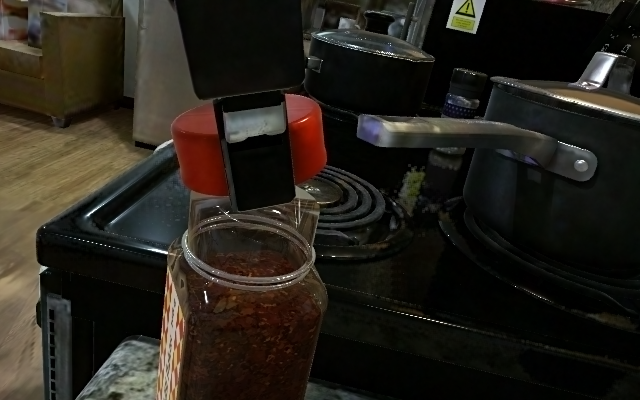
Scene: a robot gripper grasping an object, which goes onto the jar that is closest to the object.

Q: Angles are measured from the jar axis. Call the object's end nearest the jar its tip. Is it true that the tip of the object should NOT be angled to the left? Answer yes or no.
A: no
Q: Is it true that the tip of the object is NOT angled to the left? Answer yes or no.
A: yes
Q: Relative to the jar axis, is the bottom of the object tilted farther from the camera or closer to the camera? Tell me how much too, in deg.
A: Farther, 3°
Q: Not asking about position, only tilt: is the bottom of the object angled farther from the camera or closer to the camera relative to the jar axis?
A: Farther
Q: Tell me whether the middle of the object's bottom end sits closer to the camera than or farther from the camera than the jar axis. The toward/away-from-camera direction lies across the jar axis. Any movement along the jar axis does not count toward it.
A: Farther
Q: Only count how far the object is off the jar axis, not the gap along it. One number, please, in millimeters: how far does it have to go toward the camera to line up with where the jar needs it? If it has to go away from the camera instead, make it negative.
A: +3 mm
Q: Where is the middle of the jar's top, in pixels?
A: (256, 198)
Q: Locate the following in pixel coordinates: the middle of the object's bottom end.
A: (254, 166)
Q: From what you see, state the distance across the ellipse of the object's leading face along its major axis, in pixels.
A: 146 px
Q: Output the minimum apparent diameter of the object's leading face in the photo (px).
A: 54 px
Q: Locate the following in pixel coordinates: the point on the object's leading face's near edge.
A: (250, 198)
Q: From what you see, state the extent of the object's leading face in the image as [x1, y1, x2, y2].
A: [182, 141, 326, 199]
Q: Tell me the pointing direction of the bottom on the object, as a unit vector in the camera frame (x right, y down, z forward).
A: [0.09, 0.89, 0.44]
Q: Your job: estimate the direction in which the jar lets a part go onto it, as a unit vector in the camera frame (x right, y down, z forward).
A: [-0.19, 0.90, 0.38]
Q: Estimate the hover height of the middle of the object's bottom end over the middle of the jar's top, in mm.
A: 12 mm
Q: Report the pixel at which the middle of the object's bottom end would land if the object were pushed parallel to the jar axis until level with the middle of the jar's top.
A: (250, 194)
